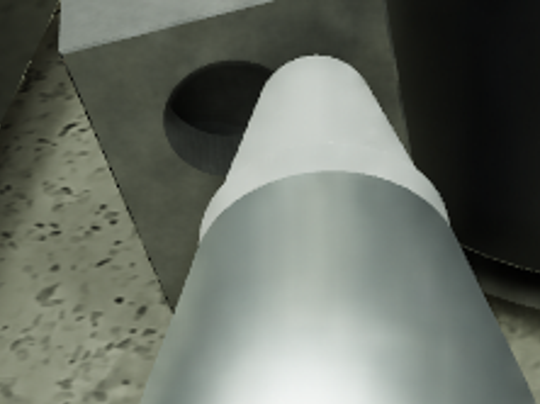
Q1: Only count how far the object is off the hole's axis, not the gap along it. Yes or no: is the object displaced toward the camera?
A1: Yes
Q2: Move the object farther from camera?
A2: Yes
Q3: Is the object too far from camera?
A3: No
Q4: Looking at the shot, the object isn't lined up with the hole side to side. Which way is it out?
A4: Right
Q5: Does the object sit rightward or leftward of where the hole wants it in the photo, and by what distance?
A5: Rightward, 14.4 mm
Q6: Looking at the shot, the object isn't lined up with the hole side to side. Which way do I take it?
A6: Left
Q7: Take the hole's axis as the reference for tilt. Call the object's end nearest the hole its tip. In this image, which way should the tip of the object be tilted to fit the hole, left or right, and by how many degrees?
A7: Left, 4 degrees
